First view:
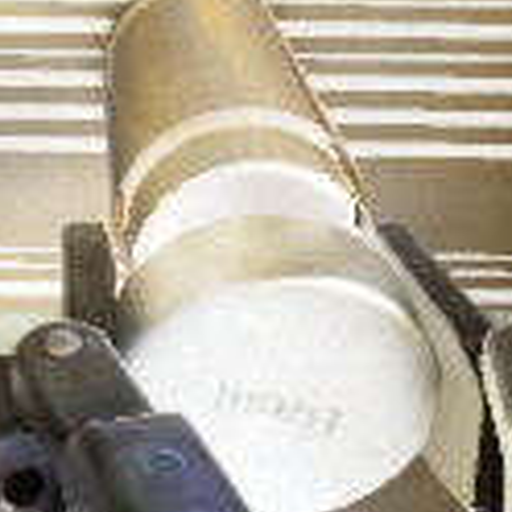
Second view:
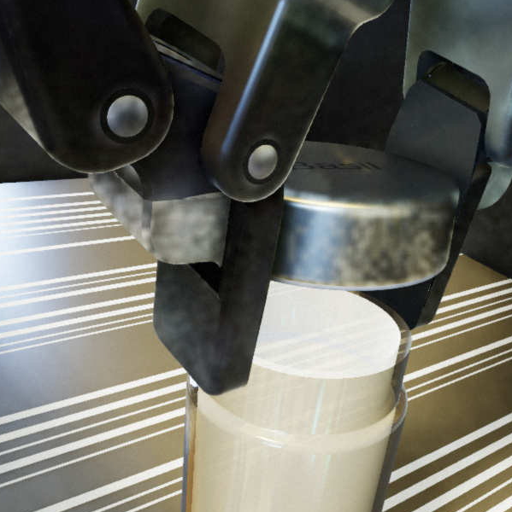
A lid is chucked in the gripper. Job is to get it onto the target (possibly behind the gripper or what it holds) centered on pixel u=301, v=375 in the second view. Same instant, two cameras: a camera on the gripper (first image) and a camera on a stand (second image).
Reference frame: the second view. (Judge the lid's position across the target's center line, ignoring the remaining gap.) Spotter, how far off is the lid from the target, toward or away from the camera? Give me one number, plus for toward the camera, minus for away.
-2.2 mm
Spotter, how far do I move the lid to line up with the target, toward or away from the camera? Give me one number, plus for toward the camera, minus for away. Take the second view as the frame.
+2.2 mm
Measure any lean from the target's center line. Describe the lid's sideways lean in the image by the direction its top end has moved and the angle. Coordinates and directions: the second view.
Left, 4°
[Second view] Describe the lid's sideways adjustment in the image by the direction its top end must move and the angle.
Right, 4°
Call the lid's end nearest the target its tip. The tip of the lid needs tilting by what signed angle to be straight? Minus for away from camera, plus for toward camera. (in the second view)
-3°
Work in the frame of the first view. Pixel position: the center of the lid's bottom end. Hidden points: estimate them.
[257, 336]
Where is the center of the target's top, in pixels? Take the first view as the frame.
[242, 229]
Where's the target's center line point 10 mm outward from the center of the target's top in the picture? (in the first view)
[252, 263]
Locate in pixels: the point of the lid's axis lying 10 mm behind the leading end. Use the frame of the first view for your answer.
[270, 389]
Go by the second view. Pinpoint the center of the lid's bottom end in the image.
[326, 244]
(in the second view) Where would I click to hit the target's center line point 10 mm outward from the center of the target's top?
[308, 331]
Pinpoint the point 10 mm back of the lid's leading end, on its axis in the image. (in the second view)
[330, 188]
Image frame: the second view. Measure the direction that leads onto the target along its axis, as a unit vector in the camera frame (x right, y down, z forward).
[-0.18, 0.83, 0.53]
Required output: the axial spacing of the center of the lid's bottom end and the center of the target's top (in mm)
27.0 mm
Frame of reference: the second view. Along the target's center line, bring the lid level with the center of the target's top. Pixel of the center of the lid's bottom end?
[307, 370]
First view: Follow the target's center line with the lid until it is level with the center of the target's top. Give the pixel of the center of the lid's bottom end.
[228, 234]
